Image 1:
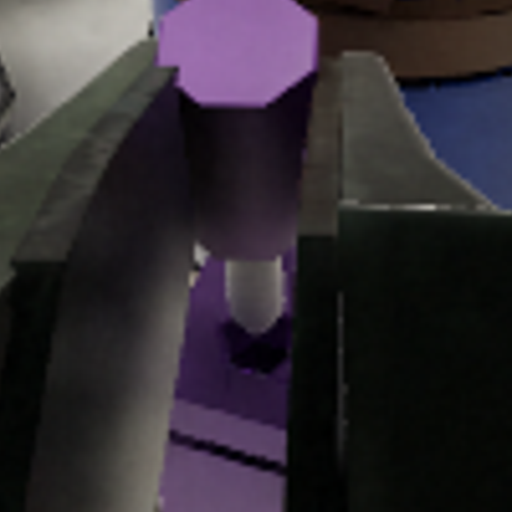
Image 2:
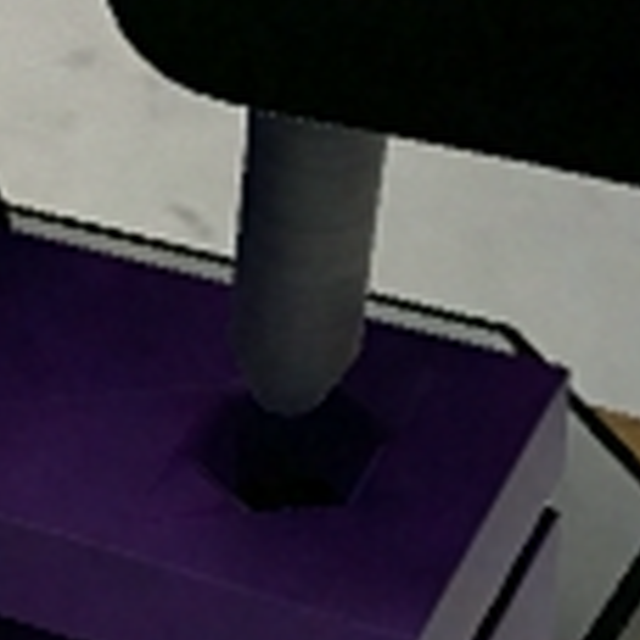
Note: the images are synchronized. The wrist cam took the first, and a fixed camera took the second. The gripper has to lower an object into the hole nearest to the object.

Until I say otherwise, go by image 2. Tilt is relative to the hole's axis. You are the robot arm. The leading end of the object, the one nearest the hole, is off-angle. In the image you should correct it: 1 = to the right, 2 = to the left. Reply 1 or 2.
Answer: 1
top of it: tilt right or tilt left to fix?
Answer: left
